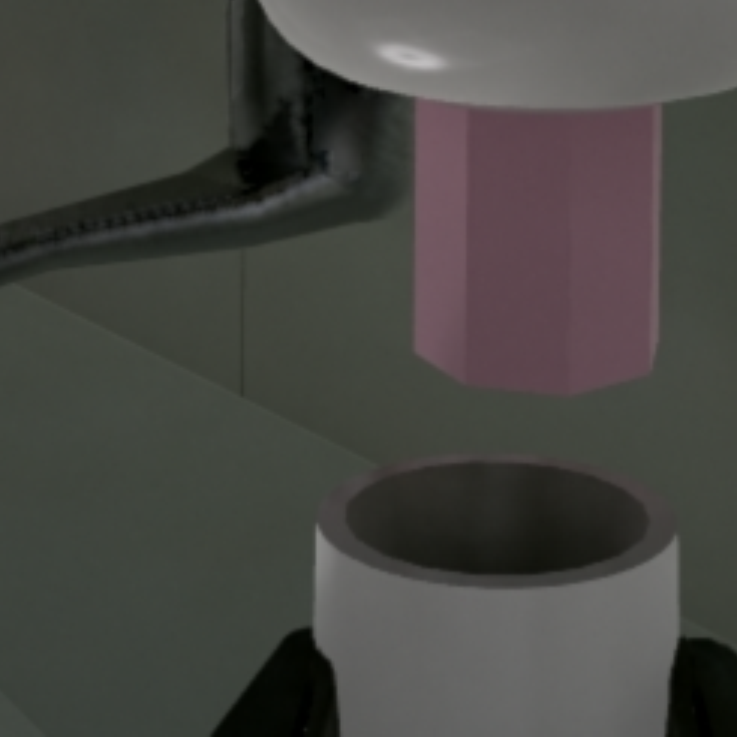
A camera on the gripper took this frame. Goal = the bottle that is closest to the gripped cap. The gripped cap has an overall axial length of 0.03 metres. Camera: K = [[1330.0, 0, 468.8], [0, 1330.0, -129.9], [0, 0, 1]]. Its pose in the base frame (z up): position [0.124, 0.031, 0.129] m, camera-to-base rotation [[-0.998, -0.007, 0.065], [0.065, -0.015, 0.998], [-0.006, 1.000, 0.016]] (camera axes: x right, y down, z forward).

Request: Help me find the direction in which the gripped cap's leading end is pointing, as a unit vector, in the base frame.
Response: [0.00, 0.12, -0.99]
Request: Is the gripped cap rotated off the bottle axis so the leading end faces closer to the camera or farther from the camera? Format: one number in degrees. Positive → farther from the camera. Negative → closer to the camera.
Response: +7
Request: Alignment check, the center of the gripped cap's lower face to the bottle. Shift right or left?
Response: right
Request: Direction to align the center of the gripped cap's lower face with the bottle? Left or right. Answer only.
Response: right
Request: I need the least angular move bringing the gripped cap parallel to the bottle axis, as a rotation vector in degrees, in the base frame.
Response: [-7, 0, 0]
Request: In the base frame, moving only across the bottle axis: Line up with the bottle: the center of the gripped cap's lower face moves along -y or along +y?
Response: +y
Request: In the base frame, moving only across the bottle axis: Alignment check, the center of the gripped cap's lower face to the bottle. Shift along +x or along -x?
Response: -x
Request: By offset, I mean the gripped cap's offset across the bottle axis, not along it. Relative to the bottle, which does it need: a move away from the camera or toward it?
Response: away
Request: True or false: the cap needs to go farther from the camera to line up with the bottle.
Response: True
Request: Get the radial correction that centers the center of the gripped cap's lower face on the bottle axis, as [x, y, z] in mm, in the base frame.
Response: [-2.6, 11.9, 0.0]
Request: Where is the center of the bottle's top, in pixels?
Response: [538, 345]
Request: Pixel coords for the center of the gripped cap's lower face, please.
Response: [496, 512]
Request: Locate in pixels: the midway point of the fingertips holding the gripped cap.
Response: [493, 731]
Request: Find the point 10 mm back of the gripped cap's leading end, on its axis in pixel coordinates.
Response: [495, 672]
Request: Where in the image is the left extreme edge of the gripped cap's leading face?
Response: [318, 507]
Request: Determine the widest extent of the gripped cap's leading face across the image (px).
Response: 362 px
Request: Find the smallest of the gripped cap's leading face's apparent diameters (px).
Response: 135 px
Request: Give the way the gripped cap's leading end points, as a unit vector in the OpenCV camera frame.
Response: [0.01, -0.99, 0.11]
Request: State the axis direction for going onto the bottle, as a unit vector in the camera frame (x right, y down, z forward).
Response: [0.01, -1.00, -0.02]
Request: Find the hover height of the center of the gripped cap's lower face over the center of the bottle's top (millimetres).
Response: 6.7 mm
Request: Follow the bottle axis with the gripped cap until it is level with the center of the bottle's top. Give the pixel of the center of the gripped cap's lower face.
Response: [497, 411]
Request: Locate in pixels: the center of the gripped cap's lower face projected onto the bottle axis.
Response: [538, 434]
